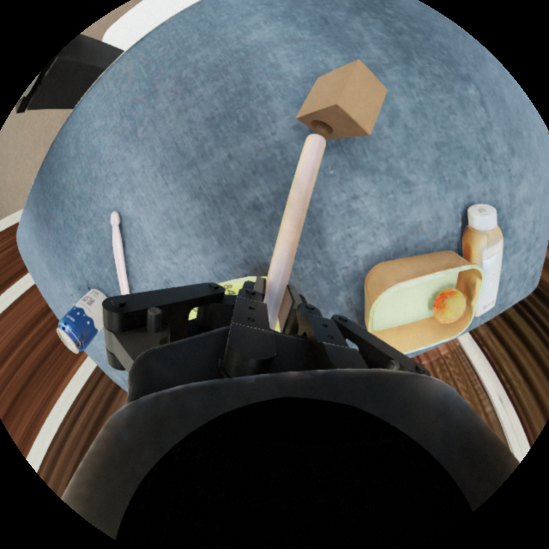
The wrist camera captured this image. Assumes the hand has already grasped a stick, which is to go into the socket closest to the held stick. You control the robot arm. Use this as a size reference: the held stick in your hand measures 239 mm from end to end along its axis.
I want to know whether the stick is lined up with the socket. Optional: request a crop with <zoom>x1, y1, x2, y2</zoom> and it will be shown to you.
<zoom>260, 100, 360, 200</zoom>
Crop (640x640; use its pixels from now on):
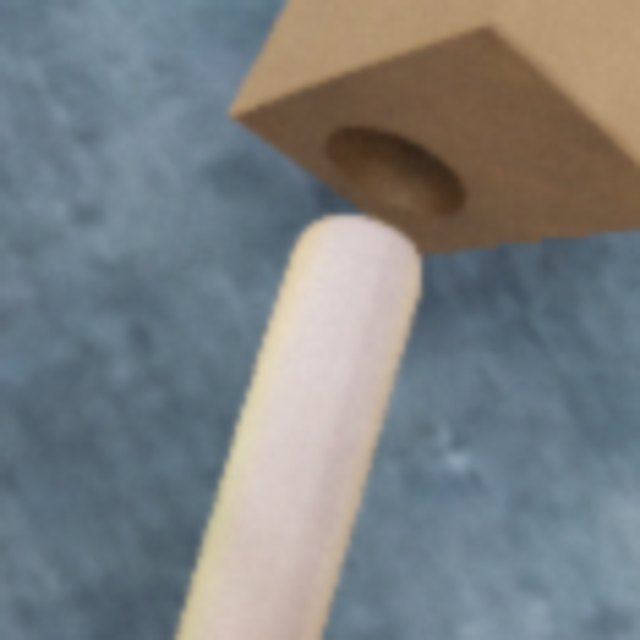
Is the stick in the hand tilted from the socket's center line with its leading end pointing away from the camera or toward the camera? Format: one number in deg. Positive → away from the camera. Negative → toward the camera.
6
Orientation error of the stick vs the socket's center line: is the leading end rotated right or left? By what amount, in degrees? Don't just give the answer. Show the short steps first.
Leading end at (366, 236)
30 mm back along its center line: (306, 456)
If it were straight, that would be at (265, 450)
The difference has a component of 38.8 px right
At about 9.02 px/mm, that's 38.8 / 9.02 = 4.3 mm
Its back end leans asin(4.3 / 30) = 8° that way, so its leading end points left
=> 8 degrees left
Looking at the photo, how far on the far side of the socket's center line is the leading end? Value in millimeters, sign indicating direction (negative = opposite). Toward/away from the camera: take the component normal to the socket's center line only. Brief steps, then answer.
Leading end at (366, 236), socket at (395, 171)
Gap along the axis ≈ 8.2 mm
Pushed straight in, it lands at (391, 183)
Its miss has a component of 12.4 px away from the camera
Scale that way ≈ 3.71 px/mm
Offset = 12.4 / 3.71 = 3.3 mm
=> 3.3
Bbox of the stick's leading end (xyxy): [311, 206, 420, 266]
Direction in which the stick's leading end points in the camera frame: [0.27, -0.95, -0.14]
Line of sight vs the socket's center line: 62 degrees
